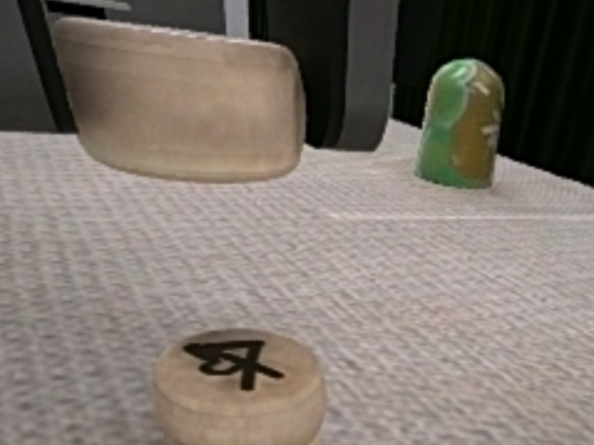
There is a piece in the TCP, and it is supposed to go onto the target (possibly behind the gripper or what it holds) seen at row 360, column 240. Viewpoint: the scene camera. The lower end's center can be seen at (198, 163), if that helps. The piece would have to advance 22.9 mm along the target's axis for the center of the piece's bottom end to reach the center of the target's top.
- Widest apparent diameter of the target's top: 168 px
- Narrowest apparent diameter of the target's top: 81 px
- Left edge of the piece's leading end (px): (85, 155)
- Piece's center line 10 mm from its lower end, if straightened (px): (183, 48)
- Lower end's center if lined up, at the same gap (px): (220, 174)
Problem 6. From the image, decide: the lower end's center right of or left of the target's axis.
Left
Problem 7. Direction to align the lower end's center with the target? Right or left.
Right
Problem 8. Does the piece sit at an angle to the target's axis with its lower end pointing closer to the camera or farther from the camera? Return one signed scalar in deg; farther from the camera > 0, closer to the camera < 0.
-1
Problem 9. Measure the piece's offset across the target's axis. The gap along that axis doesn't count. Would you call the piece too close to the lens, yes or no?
No
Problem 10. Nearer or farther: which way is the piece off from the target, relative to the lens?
Farther
